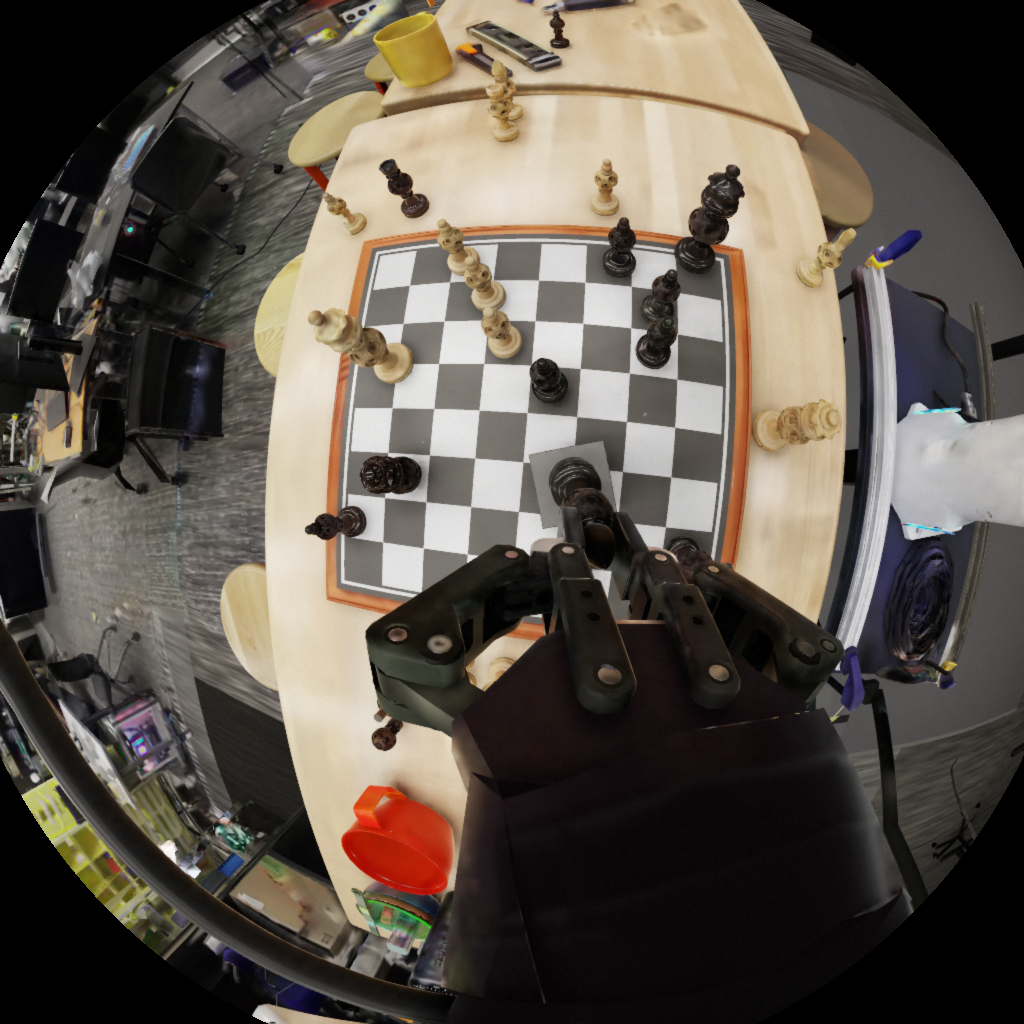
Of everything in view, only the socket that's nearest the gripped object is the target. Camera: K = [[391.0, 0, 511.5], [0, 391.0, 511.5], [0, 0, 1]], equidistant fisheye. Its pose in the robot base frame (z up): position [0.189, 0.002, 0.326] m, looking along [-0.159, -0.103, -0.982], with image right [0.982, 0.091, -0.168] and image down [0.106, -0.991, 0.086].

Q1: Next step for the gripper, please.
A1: Tilt the gripped object's rear end 7.8° left and 20.0° toward the top of the picture, pivoting on its leading end. Then slide it straight in.

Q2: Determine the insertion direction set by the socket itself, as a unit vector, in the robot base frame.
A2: [0.00, 0.00, -1.00]

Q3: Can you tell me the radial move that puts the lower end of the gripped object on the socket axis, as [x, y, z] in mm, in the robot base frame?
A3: [-0.2, -0.5, 0.0]

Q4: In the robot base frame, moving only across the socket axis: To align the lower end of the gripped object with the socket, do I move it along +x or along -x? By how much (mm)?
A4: -x, 0.2 mm

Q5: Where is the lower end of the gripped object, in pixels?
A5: (573, 482)

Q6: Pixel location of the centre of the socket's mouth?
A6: (574, 482)

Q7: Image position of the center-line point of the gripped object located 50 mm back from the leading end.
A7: (587, 520)

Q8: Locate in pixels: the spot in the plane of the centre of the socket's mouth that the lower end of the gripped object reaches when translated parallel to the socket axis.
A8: (574, 482)
